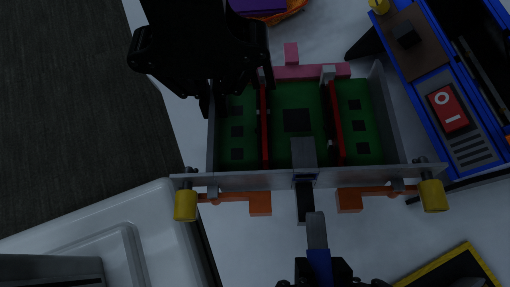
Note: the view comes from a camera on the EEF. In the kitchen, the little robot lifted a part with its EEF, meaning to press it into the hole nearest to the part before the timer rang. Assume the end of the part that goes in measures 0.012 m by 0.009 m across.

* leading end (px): [314, 212]
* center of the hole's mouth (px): [305, 177]
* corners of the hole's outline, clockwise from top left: [296, 175], [315, 174], [313, 179], [295, 180]
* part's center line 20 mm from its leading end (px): [317, 245]
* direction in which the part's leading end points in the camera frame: [-0.01, -0.90, 0.45]
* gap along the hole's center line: 25.3 mm
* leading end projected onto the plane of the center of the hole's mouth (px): [310, 175]
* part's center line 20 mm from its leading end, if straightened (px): [317, 245]
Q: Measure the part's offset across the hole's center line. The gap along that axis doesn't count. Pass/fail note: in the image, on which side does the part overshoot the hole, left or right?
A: Right
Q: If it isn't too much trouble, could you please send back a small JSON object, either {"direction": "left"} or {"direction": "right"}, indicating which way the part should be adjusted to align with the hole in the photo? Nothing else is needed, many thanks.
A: {"direction": "left"}
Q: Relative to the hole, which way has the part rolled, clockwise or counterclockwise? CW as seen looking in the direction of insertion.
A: counterclockwise
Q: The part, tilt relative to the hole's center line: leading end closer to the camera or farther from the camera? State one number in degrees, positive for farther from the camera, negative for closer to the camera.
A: 1
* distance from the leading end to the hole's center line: 4.4 mm
